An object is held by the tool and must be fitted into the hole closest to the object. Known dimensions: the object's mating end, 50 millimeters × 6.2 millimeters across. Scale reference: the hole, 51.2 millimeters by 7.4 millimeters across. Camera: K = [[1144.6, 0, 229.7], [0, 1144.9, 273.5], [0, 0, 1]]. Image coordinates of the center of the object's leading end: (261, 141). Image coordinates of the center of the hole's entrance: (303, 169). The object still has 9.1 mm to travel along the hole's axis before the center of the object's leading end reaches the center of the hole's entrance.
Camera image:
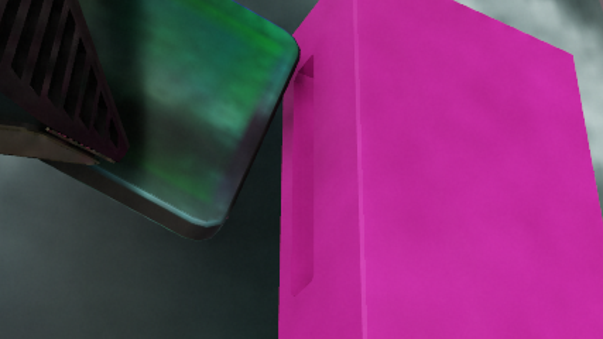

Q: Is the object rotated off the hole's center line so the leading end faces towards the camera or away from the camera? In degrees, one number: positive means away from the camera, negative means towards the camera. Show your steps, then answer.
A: If it were straight, the object would be seen about 70° from end-on
It's seen about 85° from end-on
Its rear end leans 85 - 70 = 15° away from the camera, so its leading end points towards the camera
Answer: -15
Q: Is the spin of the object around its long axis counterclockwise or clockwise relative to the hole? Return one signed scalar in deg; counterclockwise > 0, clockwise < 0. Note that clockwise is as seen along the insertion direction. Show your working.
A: Across its leading end, its midline runs from (217, 238) to (299, 57)
Matched to the hole, that would run from (220, 234) to (296, 61)
So it's rolled about 3° clockwise
Answer: -3
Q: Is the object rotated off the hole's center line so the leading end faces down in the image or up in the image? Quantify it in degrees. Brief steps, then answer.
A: Leading end at (261, 141)
20 mm back along its center line: (159, 85)
If it were straight, that would be at (156, 102)
The difference has a component of 17.5 px up in the image
At about 5.94 px/mm, that's 17.5 / 5.94 = 2.9 mm
Its rear end leans asin(2.9 / 20) = 8° that way, so its leading end points down in the image
Answer: Down, 8°
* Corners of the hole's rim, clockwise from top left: (313, 52), (313, 279), (290, 300), (293, 76)
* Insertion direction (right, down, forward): [0.89, 0.29, 0.36]
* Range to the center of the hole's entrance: 20.3 cm
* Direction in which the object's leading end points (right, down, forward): [0.87, 0.47, 0.12]
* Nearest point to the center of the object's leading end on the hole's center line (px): (257, 152)
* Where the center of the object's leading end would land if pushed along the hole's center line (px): (306, 158)
